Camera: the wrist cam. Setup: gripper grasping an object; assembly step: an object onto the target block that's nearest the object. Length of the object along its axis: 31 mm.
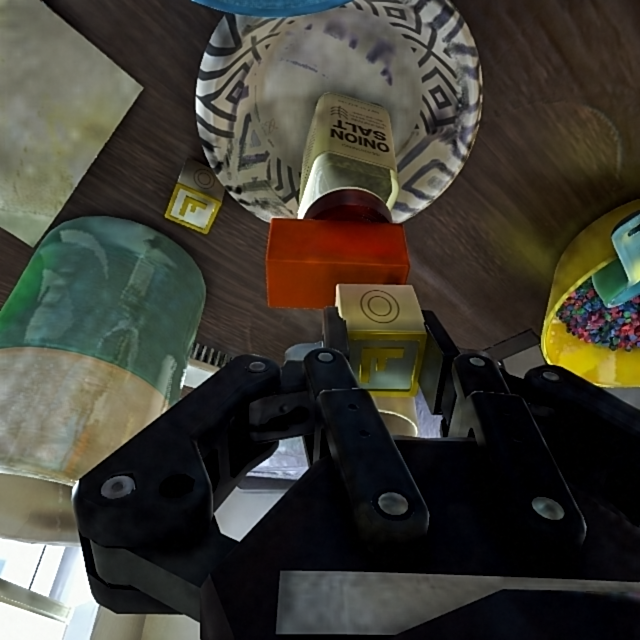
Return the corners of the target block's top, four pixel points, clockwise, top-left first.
(264, 260), (411, 266), (399, 313), (267, 308)
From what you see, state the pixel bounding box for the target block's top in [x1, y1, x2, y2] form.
[264, 260, 411, 313]
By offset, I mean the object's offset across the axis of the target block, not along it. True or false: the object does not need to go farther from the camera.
False
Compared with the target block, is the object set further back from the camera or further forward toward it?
Further forward
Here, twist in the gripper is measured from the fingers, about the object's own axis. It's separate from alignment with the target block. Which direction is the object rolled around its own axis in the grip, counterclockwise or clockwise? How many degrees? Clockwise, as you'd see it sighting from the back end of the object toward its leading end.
Counterclockwise, 1°
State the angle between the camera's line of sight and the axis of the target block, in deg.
45°
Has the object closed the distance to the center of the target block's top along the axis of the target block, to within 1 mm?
No
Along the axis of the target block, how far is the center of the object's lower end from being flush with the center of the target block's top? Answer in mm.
17 mm
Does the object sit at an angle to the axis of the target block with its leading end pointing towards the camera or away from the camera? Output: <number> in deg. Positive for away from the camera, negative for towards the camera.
12
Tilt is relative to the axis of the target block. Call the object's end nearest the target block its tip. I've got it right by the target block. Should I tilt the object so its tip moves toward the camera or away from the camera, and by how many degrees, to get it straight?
Tip toward the camera, 12°
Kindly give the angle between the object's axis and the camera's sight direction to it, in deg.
36°
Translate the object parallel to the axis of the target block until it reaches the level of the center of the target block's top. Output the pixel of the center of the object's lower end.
(368, 284)
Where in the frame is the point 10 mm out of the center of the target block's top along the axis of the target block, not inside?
(336, 305)
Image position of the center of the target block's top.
(336, 288)
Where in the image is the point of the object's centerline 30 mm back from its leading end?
(380, 365)
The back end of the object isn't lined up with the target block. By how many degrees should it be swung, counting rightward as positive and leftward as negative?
-3°
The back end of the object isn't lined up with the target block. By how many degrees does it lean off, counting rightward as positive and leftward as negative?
+3°
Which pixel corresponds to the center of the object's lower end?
(371, 314)
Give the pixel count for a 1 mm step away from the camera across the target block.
1.7
